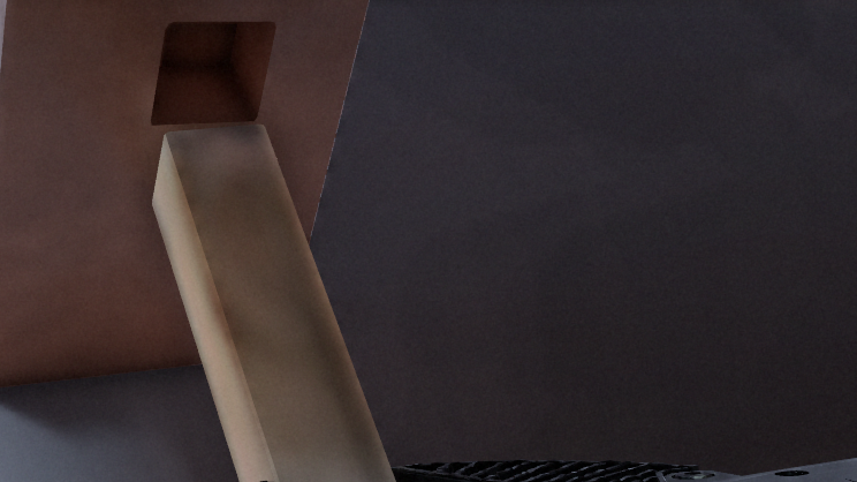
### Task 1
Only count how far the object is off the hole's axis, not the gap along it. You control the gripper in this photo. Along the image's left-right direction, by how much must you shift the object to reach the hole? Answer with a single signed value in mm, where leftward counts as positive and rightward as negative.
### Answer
-7.0 mm
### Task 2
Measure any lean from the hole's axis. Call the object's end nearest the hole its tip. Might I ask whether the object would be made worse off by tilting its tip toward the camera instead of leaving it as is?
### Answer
Yes
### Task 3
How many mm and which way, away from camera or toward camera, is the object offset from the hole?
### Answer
13.0 mm away from the camera.
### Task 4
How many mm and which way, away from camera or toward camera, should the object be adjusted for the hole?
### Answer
13.0 mm toward the camera.
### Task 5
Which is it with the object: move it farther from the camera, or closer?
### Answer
Move it closer to the camera, 13.0 mm.
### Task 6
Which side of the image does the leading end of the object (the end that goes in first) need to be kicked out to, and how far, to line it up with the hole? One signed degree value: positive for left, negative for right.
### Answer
5°
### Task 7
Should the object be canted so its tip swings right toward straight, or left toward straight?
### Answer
Left
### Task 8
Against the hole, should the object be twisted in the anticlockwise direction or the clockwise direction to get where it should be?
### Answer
clockwise
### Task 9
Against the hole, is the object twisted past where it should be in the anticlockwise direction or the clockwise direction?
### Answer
anticlockwise
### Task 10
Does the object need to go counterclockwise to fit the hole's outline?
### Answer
No
